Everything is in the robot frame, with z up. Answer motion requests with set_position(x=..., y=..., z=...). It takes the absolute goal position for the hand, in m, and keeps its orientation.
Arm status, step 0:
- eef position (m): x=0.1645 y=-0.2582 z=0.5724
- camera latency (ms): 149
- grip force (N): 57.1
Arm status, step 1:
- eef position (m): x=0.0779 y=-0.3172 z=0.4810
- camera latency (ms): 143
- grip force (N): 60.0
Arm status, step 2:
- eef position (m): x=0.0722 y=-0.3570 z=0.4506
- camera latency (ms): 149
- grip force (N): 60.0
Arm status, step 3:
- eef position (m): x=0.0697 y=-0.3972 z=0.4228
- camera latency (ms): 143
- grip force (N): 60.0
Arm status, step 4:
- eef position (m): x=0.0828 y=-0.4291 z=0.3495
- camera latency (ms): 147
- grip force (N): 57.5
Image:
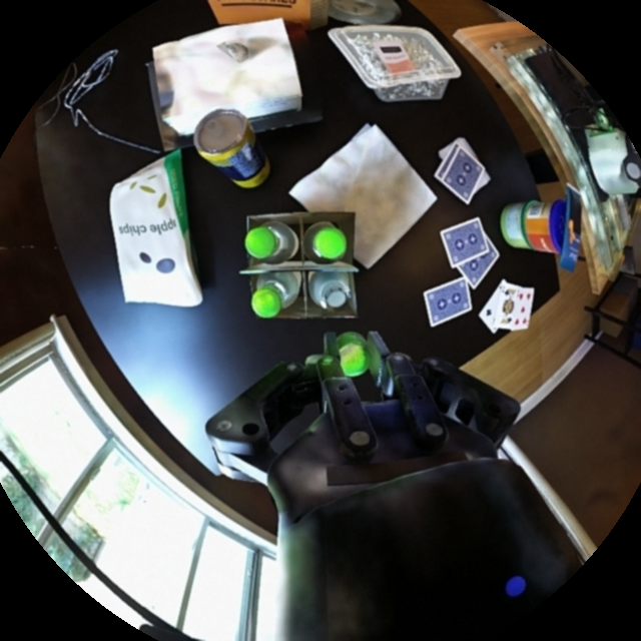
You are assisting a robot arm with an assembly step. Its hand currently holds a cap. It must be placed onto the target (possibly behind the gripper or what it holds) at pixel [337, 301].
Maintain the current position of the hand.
set_position(x=0.0828, y=-0.4291, z=0.3495)
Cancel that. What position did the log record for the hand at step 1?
x=0.0779 y=-0.3172 z=0.4810
